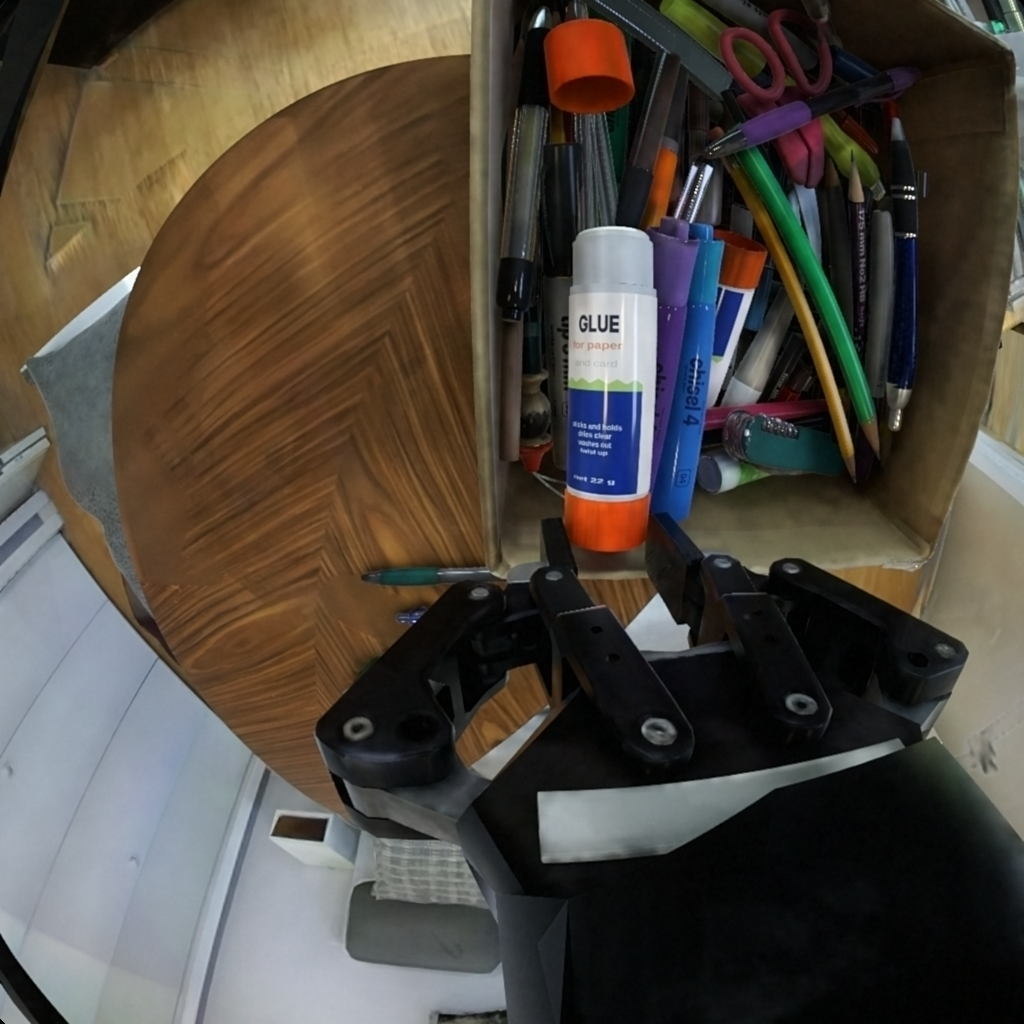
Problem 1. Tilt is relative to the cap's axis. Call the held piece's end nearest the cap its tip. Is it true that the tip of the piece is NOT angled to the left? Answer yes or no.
yes
